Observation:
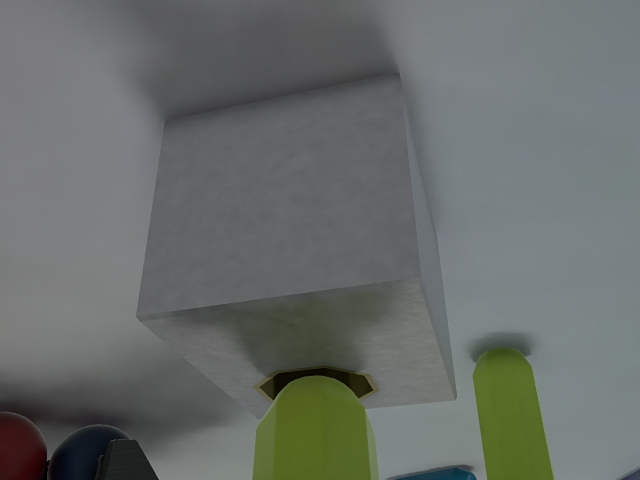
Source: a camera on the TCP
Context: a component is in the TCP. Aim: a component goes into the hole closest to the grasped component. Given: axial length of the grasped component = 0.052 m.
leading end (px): (315, 399)
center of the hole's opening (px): (316, 388)
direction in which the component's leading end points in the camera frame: [-0.01, -0.59, 0.81]
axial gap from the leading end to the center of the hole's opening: 4.2 mm
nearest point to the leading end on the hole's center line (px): (317, 410)
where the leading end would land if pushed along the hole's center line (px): (315, 376)
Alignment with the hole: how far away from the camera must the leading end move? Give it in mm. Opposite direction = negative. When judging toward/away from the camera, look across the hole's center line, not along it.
6.5
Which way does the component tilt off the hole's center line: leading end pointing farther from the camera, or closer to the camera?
farther
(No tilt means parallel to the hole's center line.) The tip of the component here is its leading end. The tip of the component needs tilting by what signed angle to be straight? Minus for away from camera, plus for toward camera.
+22°
